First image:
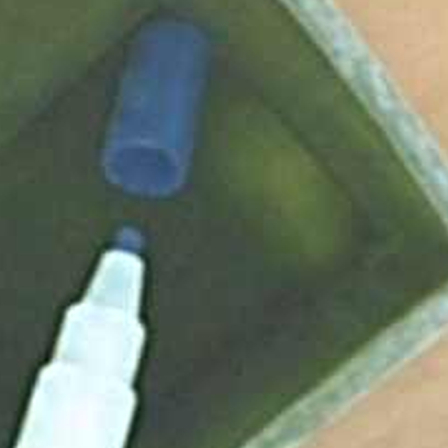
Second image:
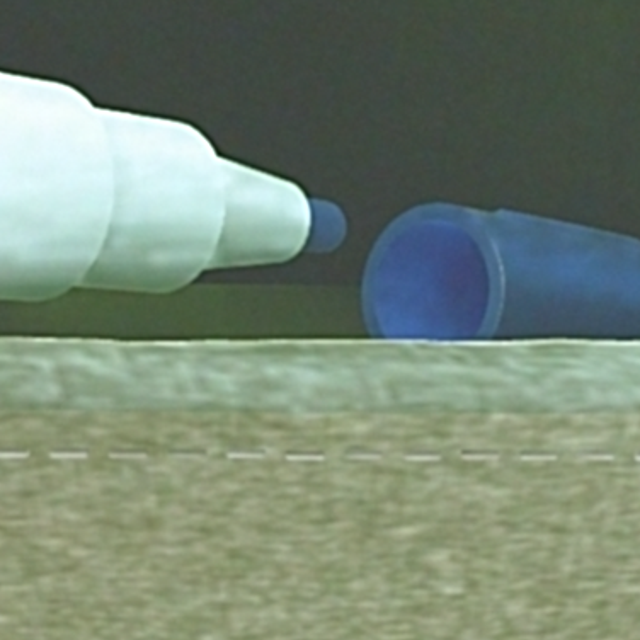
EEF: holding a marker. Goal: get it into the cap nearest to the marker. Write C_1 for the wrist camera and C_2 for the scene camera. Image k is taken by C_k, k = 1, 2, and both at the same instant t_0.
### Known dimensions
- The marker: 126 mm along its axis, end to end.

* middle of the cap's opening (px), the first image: [143, 168]
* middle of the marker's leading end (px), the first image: [131, 233]
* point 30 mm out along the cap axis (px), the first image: [110, 305]
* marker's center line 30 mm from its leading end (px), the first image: [85, 392]
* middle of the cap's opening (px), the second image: [430, 291]
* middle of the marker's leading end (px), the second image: [332, 228]
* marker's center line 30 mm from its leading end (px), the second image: [30, 190]
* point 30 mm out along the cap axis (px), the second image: [192, 262]
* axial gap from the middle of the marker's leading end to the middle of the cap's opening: 18.7 mm
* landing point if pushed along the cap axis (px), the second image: [470, 249]
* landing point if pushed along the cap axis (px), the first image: [150, 151]
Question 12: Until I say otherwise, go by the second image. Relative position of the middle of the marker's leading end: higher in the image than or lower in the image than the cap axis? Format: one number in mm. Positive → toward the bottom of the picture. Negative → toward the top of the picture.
-4.0
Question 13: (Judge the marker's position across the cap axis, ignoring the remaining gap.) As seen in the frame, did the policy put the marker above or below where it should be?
Above
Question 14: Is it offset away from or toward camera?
Toward
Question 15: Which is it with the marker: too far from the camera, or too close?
Too close to the camera, 3.5 mm.
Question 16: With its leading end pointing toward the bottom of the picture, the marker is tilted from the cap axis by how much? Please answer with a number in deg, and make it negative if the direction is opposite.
-1
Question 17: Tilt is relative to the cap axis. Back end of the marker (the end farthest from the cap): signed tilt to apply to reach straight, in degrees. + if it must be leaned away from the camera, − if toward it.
-3°
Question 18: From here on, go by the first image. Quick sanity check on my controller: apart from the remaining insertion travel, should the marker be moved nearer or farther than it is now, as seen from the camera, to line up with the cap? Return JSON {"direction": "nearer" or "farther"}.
{"direction": "farther"}
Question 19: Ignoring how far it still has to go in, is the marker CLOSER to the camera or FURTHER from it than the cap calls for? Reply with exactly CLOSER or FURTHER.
CLOSER
